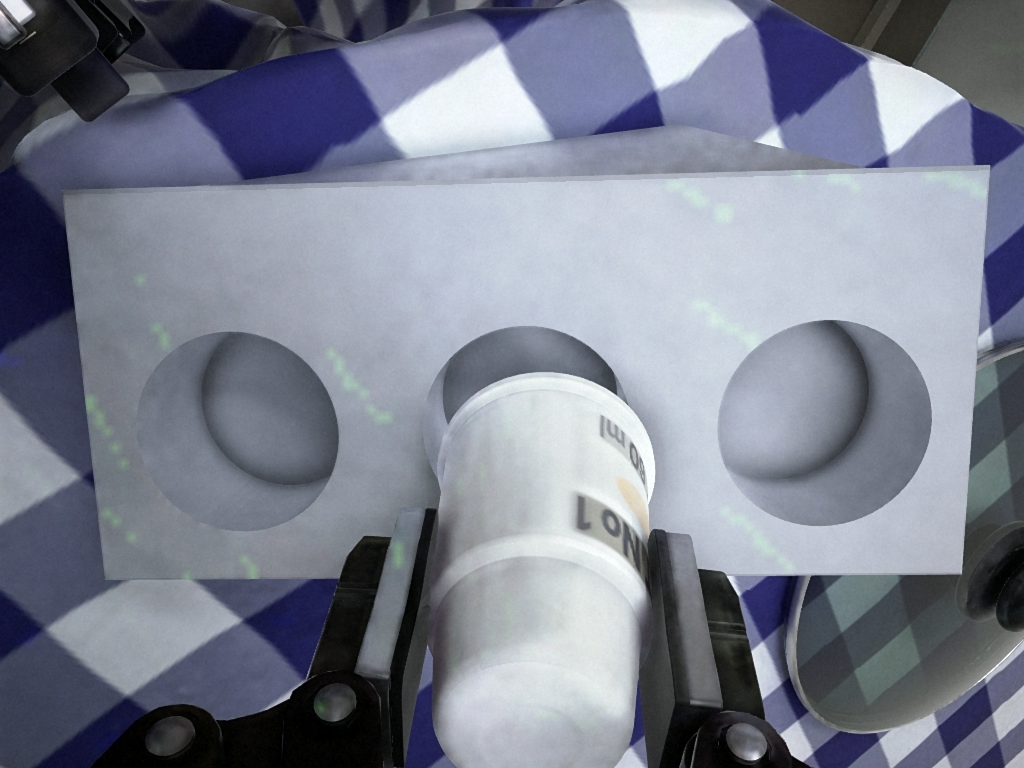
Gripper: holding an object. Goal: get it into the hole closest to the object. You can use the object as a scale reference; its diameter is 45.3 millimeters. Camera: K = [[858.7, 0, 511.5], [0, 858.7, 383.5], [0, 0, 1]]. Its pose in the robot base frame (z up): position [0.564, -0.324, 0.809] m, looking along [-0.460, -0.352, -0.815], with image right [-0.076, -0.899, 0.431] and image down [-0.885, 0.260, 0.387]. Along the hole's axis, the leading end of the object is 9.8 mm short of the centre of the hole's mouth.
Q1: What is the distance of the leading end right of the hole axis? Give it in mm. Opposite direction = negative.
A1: 4.4

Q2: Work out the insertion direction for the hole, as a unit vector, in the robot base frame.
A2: [-0.30, -0.43, -0.85]

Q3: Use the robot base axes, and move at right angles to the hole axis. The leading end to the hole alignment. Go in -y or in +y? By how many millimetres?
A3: +y, 2.7 mm

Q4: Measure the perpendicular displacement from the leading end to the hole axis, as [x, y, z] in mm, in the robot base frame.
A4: [5.9, 2.7, -3.5]

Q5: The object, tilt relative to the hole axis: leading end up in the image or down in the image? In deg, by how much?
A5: Up, 16°

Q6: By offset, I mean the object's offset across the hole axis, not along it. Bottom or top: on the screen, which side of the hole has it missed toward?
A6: bottom

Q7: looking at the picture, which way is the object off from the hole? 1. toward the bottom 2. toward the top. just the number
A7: 1

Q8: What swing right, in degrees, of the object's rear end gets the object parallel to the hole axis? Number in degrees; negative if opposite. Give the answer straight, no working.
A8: 1

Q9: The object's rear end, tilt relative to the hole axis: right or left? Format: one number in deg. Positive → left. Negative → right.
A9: 1

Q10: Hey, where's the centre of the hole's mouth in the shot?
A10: x=526, y=429

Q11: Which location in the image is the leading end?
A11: x=545, y=467

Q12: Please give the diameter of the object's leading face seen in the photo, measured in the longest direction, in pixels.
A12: 214 px

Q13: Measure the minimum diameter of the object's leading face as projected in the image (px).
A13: 182 px

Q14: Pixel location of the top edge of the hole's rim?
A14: x=526, y=325

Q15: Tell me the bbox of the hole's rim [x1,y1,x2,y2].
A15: [422, 325, 630, 528]

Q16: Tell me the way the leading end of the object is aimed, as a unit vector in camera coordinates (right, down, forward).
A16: [0.06, -0.44, 0.89]

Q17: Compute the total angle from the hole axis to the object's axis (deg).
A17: 16°
